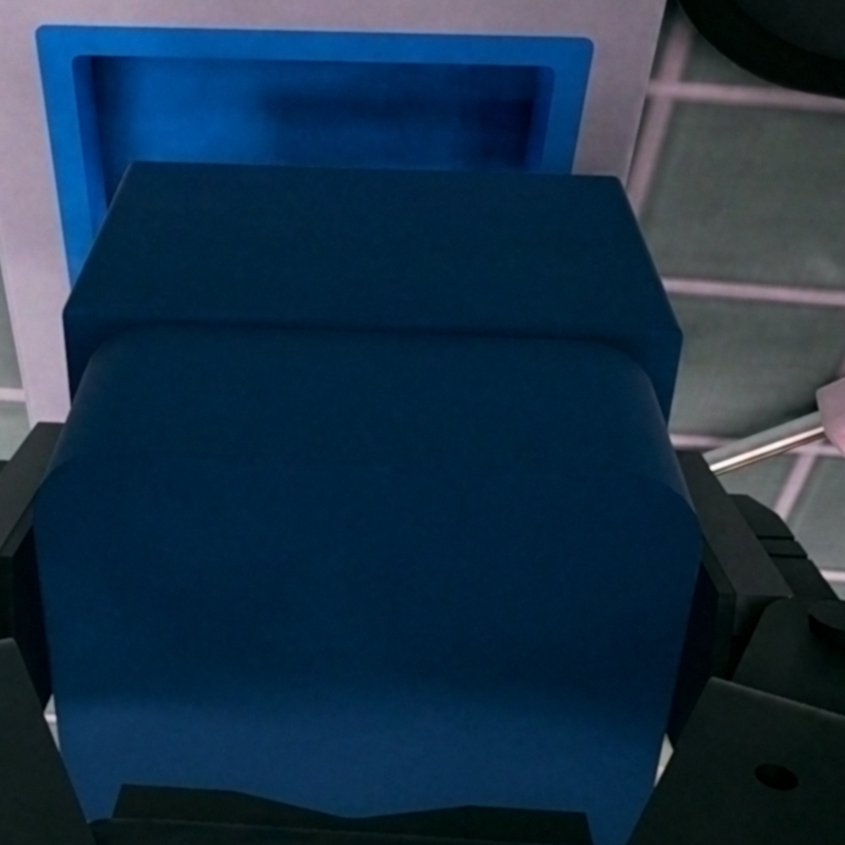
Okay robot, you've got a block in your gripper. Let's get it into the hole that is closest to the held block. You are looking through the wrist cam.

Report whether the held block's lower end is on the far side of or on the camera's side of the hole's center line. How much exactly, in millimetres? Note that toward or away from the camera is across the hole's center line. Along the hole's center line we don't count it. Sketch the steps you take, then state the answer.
Leading end at (364, 375), hole at (309, 249)
Gap along the axis ≈ 19.8 mm
Pushed straight in, it lands at (363, 282)
Its miss has a component of 33.0 px away from the camera
Scale that way ≈ 5.11 px/mm
Offset = 33.0 / 5.11 = 6.5 mm
Answer: Far side, 6.5 mm

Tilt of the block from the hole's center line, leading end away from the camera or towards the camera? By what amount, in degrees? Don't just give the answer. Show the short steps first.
If it were straight, the block would be seen about 45° from end-on
It's seen about 33° from end-on
Its rear end leans 45 - 33 = 12° towards the camera, so its leading end points away from the camera
Answer: Away, 12°

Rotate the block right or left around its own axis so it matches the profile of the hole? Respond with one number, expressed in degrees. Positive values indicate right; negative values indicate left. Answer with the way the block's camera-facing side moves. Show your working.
Across its leading end, its midline runs from (139, 366) to (594, 384)
Matched to the hole, that would run from (139, 363) to (593, 386)
So it's rolled about 1° left
Answer: 1

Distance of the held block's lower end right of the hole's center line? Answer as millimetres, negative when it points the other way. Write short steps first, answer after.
Leading end at (364, 375), hole at (309, 249)
Gap along the axis ≈ 19.8 mm
Pushed straight in, it lands at (363, 282)
Its miss has a component of 54.5 px right
Scale that way ≈ 6.66 px/mm
Offset = 54.5 / 6.66 = 8.2 mm
Answer: 8.2

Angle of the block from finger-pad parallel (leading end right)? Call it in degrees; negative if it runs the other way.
0

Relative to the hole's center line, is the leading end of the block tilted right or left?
Right

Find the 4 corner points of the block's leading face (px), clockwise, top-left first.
(126, 159), (623, 174), (569, 561), (150, 541)

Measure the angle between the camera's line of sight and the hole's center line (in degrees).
39°

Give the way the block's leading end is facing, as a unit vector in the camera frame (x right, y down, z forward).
[0.07, -0.46, 0.88]

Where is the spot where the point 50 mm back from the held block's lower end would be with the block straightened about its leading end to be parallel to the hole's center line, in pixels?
(369, 701)

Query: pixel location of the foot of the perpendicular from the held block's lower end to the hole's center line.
(305, 340)
